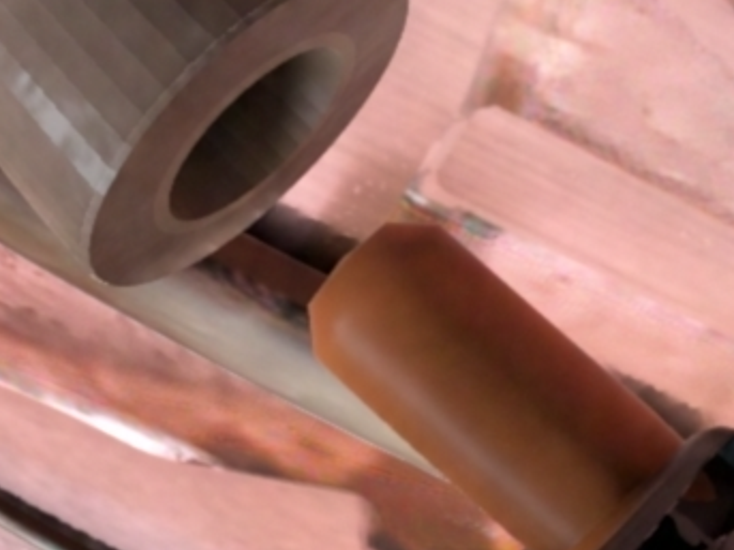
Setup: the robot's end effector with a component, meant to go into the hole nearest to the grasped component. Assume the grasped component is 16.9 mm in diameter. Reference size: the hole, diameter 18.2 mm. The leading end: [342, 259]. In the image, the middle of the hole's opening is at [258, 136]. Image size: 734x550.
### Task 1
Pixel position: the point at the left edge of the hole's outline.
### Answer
[175, 219]

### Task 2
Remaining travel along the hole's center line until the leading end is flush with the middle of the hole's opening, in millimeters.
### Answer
9.0 mm

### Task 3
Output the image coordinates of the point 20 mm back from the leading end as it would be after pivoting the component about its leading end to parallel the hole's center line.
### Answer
[507, 420]

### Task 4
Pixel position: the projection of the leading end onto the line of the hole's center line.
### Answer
[338, 216]

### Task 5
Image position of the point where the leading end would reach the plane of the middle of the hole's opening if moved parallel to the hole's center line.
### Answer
[272, 189]

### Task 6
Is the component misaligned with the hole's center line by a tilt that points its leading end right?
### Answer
no

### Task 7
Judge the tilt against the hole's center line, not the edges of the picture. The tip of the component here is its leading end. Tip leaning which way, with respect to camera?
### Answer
Toward the camera.

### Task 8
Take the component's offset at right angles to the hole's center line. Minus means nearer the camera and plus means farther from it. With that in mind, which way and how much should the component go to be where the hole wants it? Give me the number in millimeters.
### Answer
-12.5 mm
